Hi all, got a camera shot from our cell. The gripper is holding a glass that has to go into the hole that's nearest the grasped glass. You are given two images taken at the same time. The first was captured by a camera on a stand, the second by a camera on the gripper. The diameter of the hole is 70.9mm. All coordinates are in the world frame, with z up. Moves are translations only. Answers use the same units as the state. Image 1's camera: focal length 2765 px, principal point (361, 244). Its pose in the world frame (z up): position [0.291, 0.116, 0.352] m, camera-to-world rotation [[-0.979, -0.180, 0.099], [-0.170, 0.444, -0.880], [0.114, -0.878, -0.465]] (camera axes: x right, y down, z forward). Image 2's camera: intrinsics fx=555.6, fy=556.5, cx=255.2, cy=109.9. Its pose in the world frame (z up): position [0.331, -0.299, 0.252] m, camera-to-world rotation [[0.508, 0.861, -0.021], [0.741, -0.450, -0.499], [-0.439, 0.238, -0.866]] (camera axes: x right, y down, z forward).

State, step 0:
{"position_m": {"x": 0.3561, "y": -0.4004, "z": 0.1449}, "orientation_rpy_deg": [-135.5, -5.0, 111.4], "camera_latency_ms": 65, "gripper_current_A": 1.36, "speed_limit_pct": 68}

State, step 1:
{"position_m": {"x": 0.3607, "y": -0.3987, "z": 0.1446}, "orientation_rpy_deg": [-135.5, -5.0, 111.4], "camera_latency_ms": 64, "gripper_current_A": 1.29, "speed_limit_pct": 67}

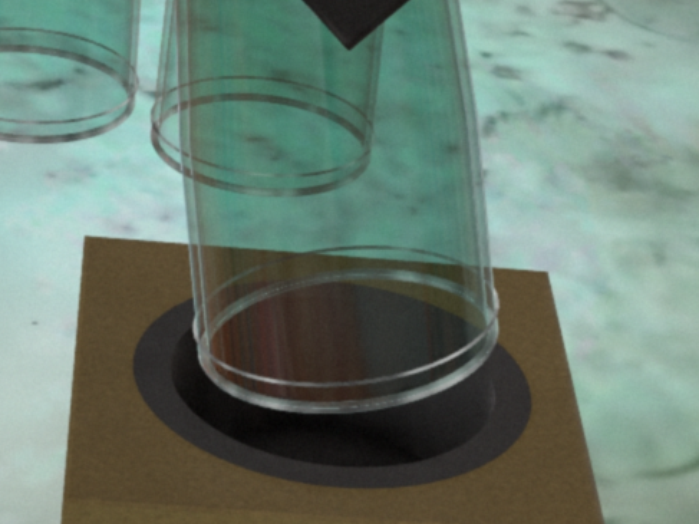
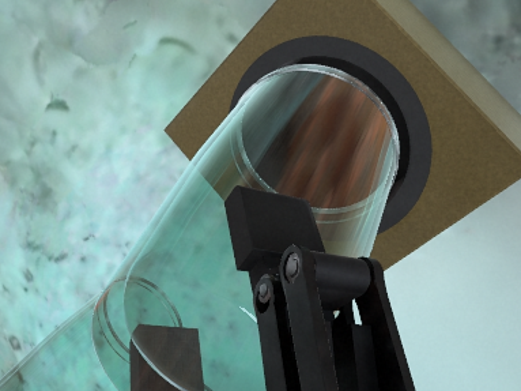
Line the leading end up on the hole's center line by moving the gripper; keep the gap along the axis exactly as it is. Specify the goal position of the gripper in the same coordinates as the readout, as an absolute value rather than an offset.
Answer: {"x": 0.3634, "y": -0.4017, "z": 0.1446}
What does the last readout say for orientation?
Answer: [-135.5, -5.0, 111.4]
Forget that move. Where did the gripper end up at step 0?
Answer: {"x": 0.3561, "y": -0.4004, "z": 0.1449}
